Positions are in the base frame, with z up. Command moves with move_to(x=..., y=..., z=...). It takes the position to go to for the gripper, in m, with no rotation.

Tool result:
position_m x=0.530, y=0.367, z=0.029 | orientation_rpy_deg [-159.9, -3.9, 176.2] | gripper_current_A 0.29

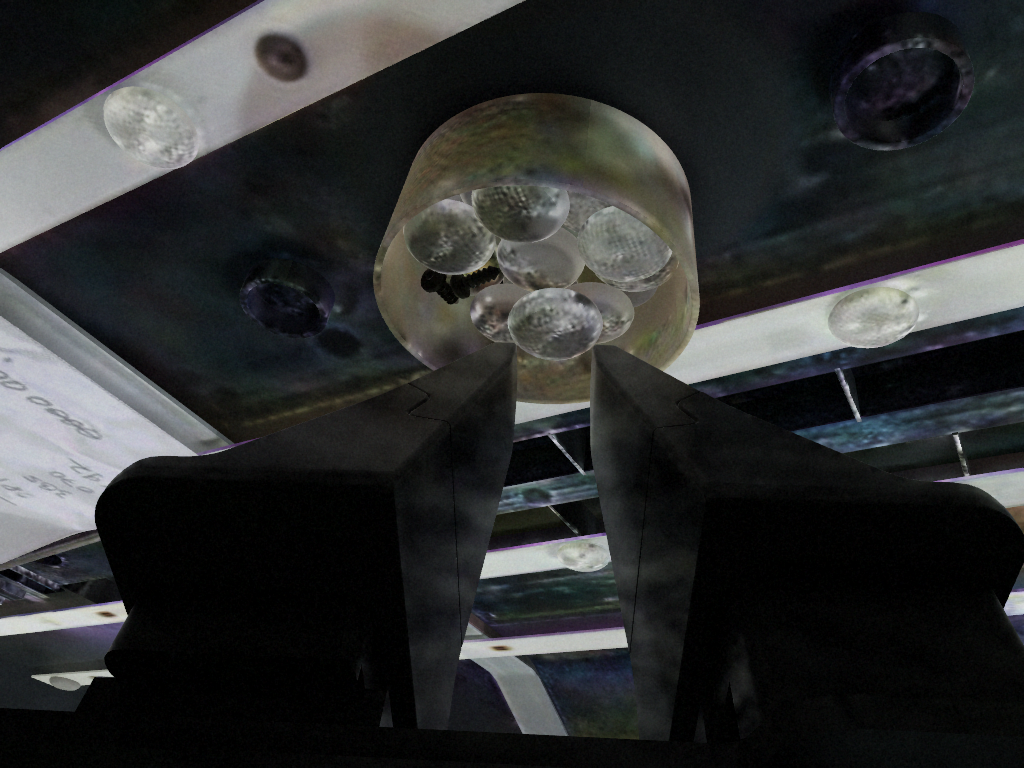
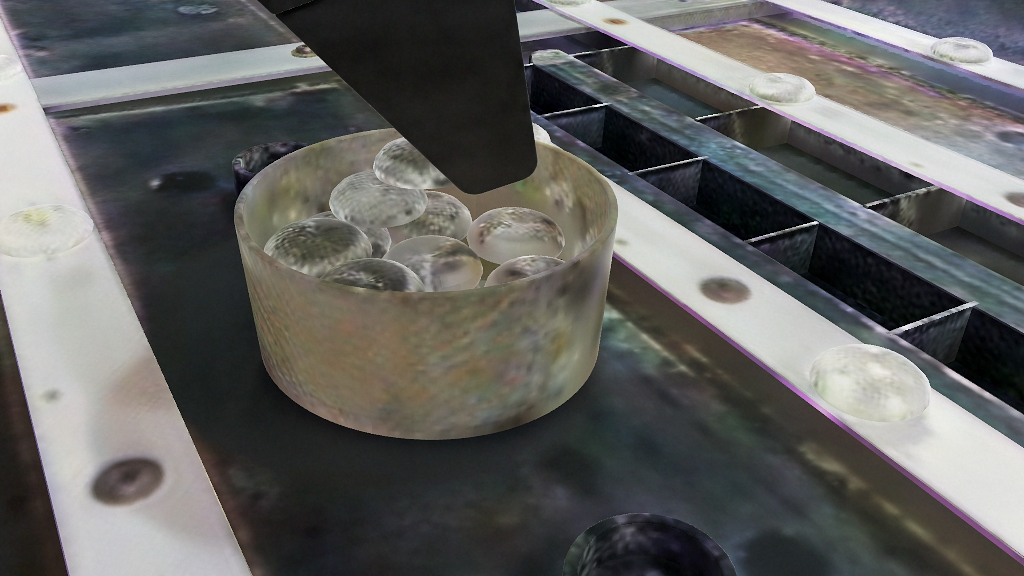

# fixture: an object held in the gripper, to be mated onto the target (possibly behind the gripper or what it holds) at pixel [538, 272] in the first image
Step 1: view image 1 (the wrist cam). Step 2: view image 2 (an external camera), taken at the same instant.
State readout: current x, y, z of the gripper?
x=0.530, y=0.367, z=0.029
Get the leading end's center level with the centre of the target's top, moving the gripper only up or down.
move_to(x=0.530, y=0.367, z=0.018)
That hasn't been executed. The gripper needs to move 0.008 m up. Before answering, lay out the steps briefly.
Now at x=0.530, y=0.367, z=0.029
Move by x=0.000, y=0.000, z=0.008
x: 0.530 + 0.000 = 0.530
y: 0.367 + 0.000 = 0.367
z: 0.029 + 0.008 = 0.037
So: move_to(x=0.530, y=0.367, z=0.037)
